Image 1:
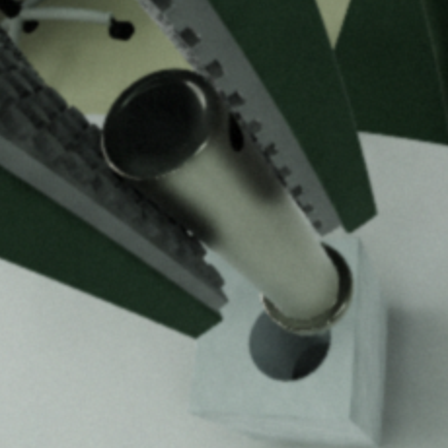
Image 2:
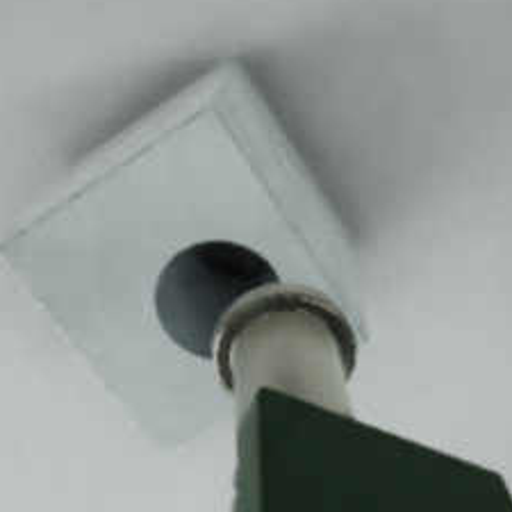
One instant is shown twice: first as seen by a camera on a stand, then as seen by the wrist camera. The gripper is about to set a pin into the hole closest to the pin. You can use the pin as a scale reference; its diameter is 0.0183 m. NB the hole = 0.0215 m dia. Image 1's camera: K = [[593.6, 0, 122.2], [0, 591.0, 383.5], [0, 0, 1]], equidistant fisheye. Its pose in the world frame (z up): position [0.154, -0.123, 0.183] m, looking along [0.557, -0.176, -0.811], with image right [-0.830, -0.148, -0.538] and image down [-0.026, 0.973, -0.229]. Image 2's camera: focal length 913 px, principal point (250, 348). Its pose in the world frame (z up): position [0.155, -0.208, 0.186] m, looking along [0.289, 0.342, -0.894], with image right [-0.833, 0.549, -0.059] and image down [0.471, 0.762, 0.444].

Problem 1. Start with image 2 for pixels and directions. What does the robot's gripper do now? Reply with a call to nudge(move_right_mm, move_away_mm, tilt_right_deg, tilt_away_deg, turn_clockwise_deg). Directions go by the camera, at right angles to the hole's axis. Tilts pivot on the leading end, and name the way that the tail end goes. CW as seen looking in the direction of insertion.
nudge(-10.0, 9.3, -6, -3, 0)
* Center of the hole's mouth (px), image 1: (289, 339)
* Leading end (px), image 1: (308, 289)
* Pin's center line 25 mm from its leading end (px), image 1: (272, 246)
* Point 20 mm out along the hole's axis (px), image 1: (262, 312)
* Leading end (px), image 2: (283, 344)
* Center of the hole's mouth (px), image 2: (219, 302)
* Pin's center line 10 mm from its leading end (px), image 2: (289, 385)
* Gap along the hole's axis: 31.1 mm
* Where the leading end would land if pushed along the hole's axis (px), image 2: (288, 258)
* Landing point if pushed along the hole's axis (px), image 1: (342, 337)
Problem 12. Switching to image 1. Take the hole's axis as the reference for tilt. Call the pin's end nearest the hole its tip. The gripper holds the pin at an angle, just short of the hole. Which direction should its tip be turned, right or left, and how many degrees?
Right, 2 degrees
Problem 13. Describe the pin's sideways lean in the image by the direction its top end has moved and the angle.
Right, 2°
